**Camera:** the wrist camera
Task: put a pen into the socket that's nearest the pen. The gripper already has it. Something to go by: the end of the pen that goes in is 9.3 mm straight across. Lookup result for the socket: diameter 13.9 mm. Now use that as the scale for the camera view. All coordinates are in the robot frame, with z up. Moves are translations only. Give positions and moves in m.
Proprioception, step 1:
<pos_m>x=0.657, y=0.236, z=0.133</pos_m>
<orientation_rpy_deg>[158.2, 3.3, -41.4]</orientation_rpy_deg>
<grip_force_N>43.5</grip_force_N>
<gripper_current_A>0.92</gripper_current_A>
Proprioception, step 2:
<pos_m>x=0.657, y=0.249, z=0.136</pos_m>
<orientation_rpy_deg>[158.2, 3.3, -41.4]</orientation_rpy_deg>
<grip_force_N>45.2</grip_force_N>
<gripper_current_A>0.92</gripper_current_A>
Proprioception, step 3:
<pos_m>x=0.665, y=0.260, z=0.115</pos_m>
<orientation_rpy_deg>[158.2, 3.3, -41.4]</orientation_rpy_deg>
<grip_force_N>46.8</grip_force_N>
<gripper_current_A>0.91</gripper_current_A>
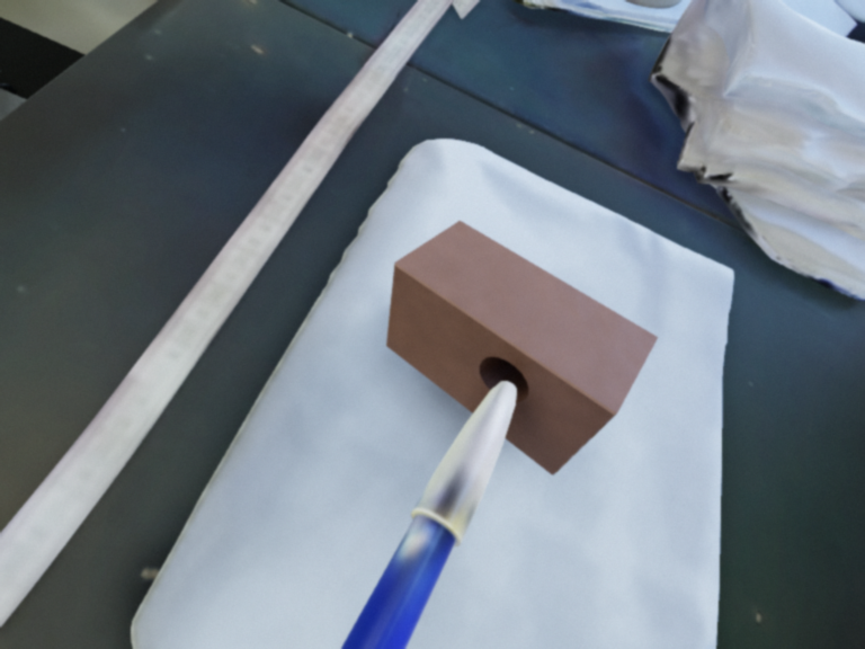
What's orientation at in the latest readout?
[158.2, 3.3, -41.4]
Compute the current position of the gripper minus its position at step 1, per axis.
x=0.008, y=0.024, z=-0.018
